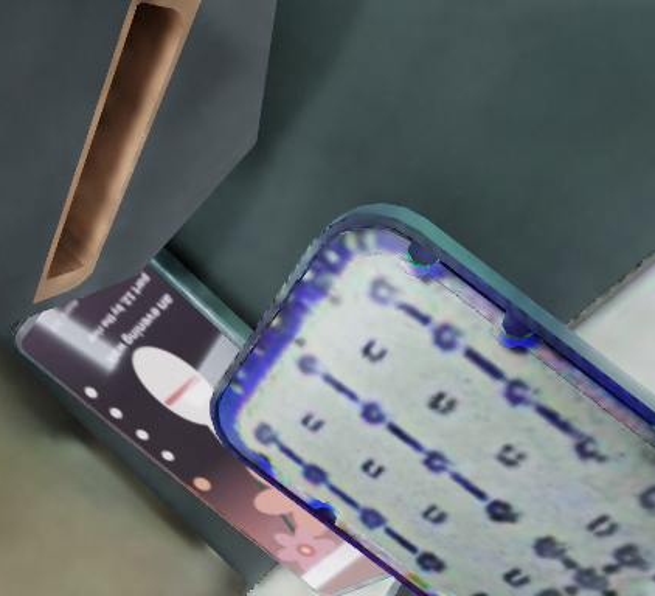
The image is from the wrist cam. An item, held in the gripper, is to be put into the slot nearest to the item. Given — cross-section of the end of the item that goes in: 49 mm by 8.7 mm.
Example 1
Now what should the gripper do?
Swing the item's rear end 6° toward the bottom of the picture and 5° toward the viewer, pivoting on its leading end. Shift the item 2.2 mm away from the viewer. Then guide it straight in.

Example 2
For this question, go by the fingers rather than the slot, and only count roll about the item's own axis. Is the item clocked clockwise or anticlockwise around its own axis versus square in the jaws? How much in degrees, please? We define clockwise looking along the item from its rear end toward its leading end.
8° clockwise

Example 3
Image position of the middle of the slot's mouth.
(109, 161)

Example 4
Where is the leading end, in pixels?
(268, 312)

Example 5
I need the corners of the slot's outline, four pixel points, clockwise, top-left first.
(138, 1), (191, 12), (91, 265), (45, 280)

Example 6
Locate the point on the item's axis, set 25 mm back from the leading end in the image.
(407, 416)

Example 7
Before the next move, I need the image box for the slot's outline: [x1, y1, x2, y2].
[45, 1, 191, 280]

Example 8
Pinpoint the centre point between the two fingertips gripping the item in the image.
(590, 520)

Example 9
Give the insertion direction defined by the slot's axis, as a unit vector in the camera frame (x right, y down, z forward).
[-0.74, -0.67, 0.09]

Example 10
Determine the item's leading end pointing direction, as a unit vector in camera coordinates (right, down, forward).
[-0.80, -0.60, -0.02]

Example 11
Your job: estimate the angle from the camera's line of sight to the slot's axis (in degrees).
57

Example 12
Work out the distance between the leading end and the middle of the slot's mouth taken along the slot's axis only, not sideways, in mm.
34.5

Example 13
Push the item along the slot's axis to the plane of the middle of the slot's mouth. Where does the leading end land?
(101, 156)
